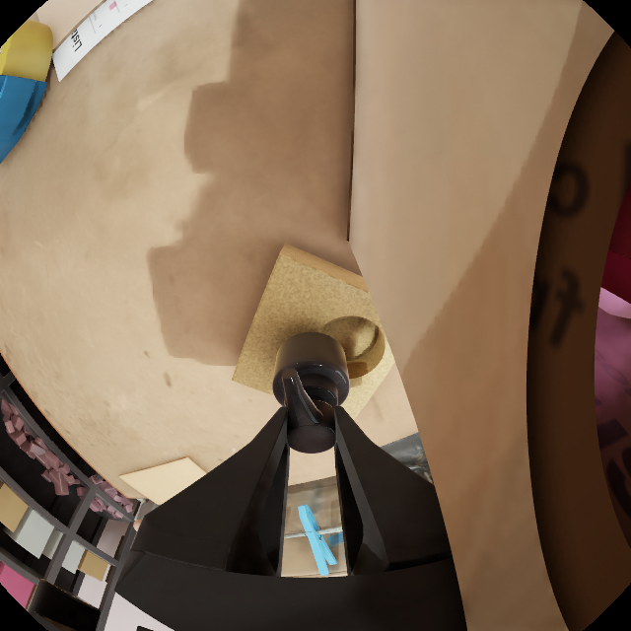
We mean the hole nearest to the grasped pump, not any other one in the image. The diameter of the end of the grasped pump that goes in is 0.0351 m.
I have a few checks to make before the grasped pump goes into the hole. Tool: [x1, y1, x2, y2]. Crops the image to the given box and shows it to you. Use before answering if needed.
[210, 260, 440, 490]
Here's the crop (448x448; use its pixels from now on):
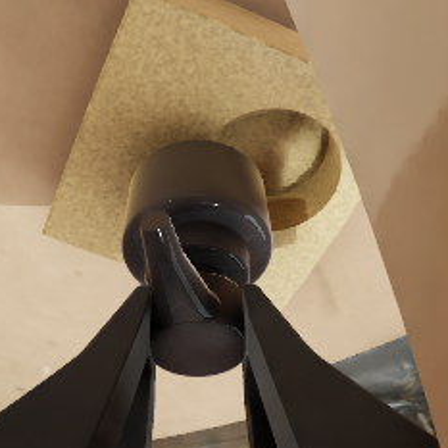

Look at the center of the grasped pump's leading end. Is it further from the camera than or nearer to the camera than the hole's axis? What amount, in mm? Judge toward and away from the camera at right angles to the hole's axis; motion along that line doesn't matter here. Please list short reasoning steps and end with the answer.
Leading end at [196, 196], hole at [270, 174]
Gap along the axis ≈ 6.4 mm
Pushed straight in, it lands at [197, 183]
Its miss has a component of 3.2 px further from the camera
Scale that way ≈ 3.13 px/mm
Offset = 3.2 / 3.13 = 1.0 mm
Answer: further, 1.0 mm

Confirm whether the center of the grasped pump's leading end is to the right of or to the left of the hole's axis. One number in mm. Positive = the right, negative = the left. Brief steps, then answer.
Leading end at [196, 196], hole at [270, 174]
Gap along the axis ≈ 6.4 mm
Pushed straight in, it lands at [197, 183]
Its miss has a component of 73.9 px to the left
Scale that way ≈ 3.72 px/mm
Offset = 73.9 / 3.72 = 19.9 mm
Answer: -19.9

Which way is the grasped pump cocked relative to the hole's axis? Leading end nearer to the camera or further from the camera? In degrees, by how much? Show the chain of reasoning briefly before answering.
If it were straight, the grasped pump would be seen about 34° from end-on
It's seen about 38° from end-on
Its rear end leans 38 - 34 = 4° further from the camera, so its leading end points nearer to the camera
Answer: nearer, 4 deg

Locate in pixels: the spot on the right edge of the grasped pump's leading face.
[264, 190]

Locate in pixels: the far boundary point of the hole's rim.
[272, 231]

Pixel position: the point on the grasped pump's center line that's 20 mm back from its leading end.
[197, 249]

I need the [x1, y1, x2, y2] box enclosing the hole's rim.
[197, 108, 341, 231]

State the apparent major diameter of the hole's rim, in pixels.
145 px

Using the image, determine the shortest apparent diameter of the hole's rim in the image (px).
122 px

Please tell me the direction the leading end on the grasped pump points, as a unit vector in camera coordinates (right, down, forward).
[-0.02, -0.49, 0.87]

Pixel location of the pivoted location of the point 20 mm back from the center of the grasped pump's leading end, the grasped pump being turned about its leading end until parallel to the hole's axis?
[195, 245]

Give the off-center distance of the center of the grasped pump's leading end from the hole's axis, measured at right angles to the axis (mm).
19.9 mm
